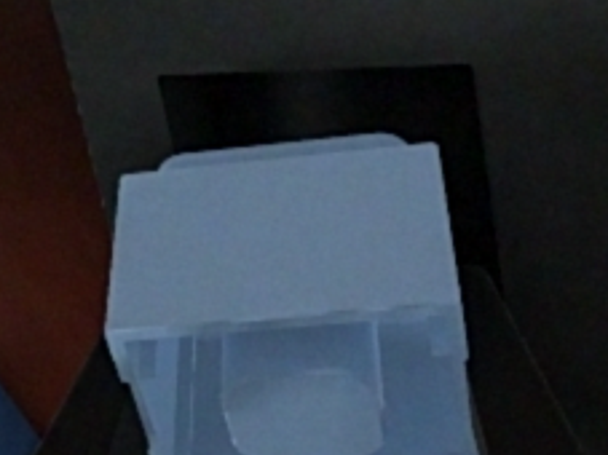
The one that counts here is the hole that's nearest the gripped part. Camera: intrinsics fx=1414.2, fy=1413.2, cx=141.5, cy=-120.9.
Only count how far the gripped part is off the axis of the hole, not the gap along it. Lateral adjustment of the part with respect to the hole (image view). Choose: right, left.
Right
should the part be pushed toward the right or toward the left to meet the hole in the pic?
toward the right
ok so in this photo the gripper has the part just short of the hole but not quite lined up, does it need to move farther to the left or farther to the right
farther to the right
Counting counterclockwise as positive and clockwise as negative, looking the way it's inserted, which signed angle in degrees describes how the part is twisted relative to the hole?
-2°
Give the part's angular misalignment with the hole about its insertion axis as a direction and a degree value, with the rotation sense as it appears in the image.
clockwise 2 deg
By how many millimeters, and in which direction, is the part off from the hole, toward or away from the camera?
1 mm away from the camera
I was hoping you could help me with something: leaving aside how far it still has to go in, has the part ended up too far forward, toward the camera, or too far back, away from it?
back
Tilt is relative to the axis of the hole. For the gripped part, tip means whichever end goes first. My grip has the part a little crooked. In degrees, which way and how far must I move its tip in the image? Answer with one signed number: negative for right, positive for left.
-13°
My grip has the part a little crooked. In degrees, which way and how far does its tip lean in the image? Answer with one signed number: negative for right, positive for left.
13°
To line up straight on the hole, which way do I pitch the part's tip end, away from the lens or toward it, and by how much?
Away from the lens, 9°
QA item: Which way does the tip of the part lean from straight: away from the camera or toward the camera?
The tip leans 9° toward the camera.
